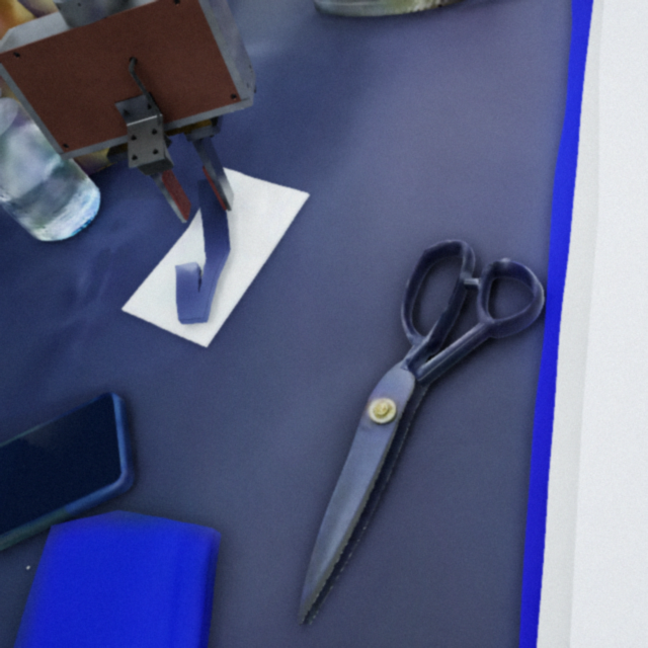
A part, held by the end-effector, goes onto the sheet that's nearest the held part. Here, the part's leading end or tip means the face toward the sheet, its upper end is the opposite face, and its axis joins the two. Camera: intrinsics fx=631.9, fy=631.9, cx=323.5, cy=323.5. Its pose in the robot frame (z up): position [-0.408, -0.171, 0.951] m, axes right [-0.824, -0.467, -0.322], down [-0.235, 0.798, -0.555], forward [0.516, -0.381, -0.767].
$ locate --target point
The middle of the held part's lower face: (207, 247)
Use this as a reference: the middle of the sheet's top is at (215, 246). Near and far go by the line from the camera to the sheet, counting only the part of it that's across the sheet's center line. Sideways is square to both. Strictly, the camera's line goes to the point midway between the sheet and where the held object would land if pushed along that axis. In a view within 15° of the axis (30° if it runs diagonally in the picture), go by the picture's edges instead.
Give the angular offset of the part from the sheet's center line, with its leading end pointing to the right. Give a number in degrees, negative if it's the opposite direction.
-1
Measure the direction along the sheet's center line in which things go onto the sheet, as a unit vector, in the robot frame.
[0.00, 0.00, -1.00]
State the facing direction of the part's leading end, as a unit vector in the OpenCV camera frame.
[0.28, 0.53, 0.80]
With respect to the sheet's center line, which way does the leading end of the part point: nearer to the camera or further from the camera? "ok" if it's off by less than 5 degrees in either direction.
ok
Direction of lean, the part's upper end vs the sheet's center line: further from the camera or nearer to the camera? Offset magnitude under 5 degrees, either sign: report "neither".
neither
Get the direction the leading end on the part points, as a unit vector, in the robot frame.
[0.06, -0.01, -1.00]
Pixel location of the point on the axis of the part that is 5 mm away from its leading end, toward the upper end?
(204, 243)
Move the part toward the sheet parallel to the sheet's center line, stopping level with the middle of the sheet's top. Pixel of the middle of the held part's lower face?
(212, 254)
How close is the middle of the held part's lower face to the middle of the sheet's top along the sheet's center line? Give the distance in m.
0.008 m
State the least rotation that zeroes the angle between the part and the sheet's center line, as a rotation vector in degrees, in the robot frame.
[1, 4, 0]
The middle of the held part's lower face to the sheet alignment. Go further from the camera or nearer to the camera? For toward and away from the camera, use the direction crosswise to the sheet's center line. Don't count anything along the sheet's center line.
further
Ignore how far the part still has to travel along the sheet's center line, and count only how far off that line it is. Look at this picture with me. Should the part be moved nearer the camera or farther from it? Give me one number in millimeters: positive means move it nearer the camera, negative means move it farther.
-5 mm
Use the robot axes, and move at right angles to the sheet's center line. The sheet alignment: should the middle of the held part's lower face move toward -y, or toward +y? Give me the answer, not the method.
-y
